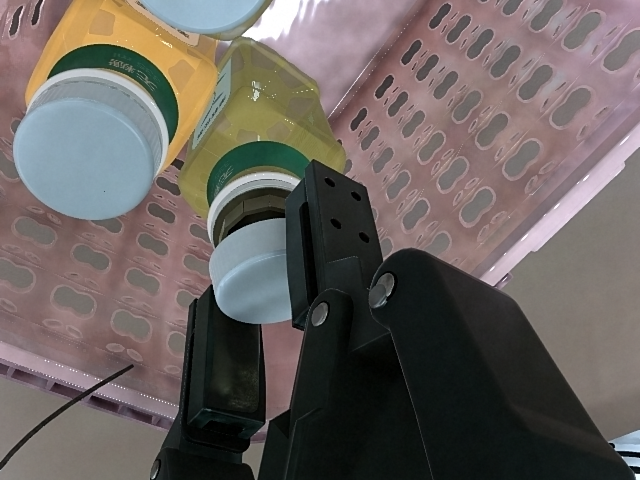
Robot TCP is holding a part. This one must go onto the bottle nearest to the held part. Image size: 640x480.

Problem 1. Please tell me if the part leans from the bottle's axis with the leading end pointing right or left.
left
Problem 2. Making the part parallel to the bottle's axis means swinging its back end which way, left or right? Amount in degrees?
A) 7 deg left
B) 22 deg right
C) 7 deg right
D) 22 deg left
A
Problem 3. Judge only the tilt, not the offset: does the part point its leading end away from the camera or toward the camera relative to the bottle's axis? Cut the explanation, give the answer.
toward
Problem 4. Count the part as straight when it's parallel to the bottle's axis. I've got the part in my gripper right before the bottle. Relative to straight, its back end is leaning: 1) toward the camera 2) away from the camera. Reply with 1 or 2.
2
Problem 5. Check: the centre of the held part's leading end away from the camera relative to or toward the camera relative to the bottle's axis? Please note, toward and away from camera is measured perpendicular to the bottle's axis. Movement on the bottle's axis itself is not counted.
toward
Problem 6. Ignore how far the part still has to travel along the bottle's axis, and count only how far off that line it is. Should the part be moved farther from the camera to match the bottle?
Yes
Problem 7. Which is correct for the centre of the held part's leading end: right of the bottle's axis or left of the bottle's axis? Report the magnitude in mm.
0 mm
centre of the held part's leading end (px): (270, 258)
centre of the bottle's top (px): (269, 250)
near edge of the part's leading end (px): (269, 218)
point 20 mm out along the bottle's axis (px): (272, 287)
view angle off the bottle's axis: 34 deg
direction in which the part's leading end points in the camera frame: [-0.25, -0.76, 0.60]
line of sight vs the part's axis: 54 deg
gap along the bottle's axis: 9 mm
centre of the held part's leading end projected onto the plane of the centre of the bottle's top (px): (269, 243)
